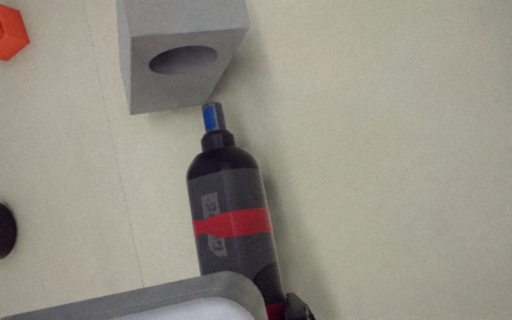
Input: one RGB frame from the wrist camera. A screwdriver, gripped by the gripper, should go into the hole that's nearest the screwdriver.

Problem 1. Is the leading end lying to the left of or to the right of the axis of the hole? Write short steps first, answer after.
Leading end at (211, 106), hole at (184, 61)
Gap along the axis ≈ 21.0 mm
Pushed straight in, it lands at (202, 65)
Its miss has a component of 17.1 px to the right
Scale that way ≈ 2.1 px/mm
Offset = 17.1 / 2.1 = 8.1 mm
Final answer: Right
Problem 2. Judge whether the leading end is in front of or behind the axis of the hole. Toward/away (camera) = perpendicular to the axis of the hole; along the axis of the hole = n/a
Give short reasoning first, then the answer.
Leading end at (211, 106), hole at (184, 61)
Gap along the axis ≈ 21.0 mm
Pushed straight in, it lands at (202, 65)
Its miss has a component of 7.7 px away from the viewer
Scale that way ≈ 0.78 px/mm
Offset = 7.7 / 0.78 = 9.9 mm
Final answer: Behind
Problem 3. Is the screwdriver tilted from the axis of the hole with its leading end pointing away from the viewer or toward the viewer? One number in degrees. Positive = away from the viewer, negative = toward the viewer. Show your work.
If it were straight, the screwdriver would be seen about 75° from end-on
It's seen about 69° from end-on
Its rear end leans 75 - 69 = 6° toward the viewer, so its leading end points away from the viewer
Final answer: +6
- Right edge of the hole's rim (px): (218, 54)
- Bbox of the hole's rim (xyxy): [148, 45, 218, 74]
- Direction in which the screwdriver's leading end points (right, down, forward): [-0.18, -0.96, 0.21]
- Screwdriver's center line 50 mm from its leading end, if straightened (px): (234, 206)
